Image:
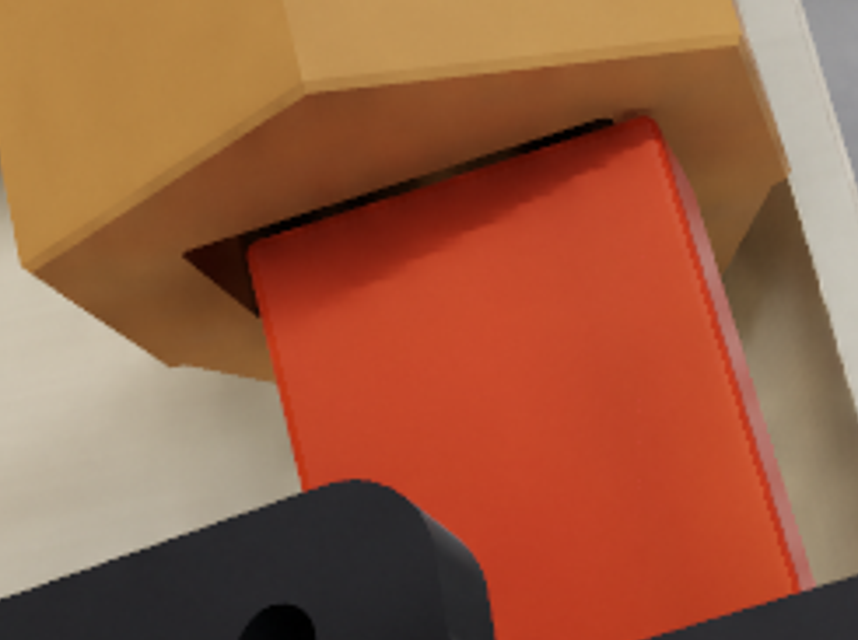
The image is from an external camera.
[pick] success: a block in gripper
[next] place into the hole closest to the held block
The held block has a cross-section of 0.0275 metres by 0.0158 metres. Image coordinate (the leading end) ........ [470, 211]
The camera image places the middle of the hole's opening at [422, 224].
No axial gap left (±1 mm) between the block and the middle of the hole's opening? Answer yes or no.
Yes

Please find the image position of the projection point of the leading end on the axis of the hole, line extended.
[424, 231]

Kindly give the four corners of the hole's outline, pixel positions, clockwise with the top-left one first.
[178, 253], [610, 115], [654, 196], [259, 318]

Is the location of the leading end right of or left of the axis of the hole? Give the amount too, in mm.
3.3 mm right

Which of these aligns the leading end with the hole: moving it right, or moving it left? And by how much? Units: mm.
3.3 mm left

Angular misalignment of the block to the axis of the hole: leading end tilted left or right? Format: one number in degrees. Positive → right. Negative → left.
0

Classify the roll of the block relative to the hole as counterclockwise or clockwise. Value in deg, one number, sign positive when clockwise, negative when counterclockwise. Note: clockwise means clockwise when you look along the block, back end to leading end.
0

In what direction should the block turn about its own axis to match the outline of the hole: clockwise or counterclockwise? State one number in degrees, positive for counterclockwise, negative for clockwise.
0

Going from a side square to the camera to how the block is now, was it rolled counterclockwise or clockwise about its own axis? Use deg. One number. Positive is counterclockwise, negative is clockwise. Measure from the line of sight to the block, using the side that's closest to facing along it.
9

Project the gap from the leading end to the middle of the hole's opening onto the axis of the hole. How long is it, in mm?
0.6 mm

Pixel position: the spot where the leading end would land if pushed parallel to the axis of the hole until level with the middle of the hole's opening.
[468, 203]
